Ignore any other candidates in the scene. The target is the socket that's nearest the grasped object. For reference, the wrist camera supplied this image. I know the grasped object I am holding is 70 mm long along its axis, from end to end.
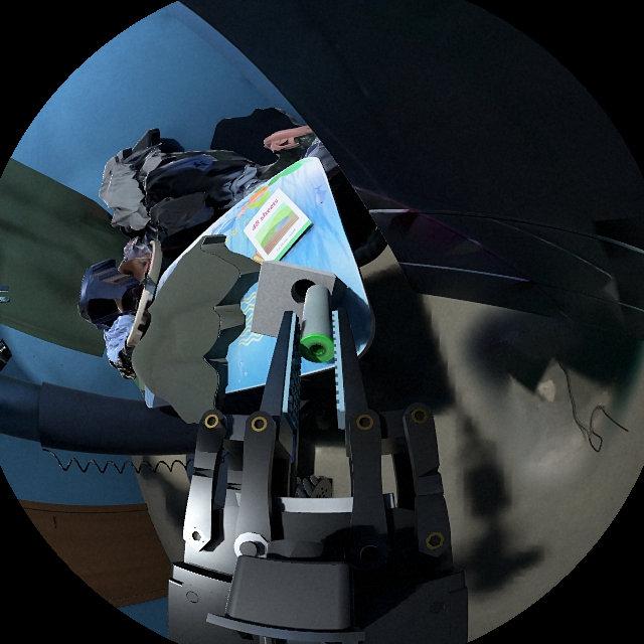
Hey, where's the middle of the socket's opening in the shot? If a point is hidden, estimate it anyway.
(304, 292)
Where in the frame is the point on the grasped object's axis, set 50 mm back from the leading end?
(316, 330)
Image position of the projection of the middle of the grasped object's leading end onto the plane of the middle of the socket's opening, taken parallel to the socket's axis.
(318, 293)
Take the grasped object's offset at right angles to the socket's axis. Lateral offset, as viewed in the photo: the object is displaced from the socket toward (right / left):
Right
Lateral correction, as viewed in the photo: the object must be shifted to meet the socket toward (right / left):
Left
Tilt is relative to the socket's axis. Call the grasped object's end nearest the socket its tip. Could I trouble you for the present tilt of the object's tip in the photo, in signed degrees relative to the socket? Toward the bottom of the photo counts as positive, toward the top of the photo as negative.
-16°
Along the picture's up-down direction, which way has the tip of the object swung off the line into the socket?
Upward
